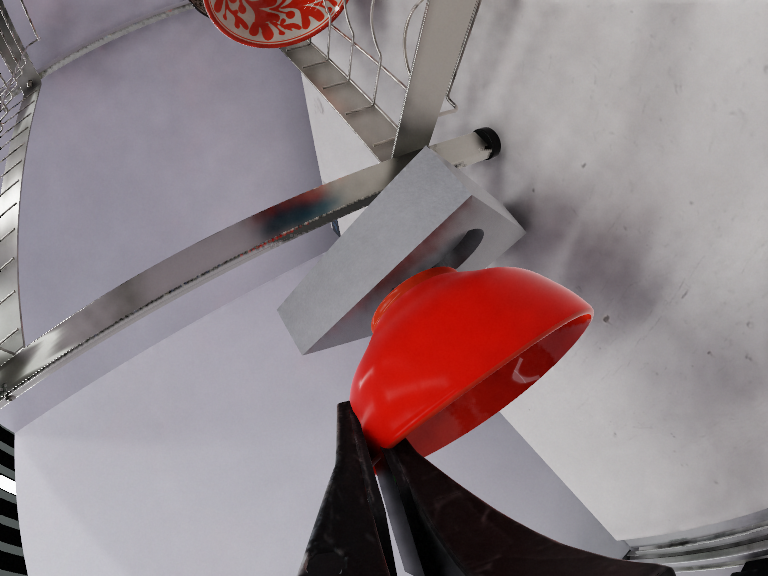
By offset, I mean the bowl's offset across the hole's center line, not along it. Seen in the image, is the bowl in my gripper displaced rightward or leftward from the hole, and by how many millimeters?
Leftward, 19 mm
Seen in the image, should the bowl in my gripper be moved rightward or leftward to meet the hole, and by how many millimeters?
Rightward, 19 mm
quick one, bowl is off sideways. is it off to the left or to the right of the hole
to the left
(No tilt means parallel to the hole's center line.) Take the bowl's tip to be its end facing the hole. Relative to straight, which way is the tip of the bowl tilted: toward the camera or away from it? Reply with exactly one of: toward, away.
away
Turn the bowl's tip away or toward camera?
toward
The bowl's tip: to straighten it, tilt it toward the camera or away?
Toward, by 15°.
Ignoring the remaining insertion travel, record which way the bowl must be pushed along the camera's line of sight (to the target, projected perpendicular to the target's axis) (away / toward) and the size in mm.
Away, 15 mm
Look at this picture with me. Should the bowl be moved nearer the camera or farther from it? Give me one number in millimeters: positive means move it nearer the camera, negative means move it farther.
-15 mm
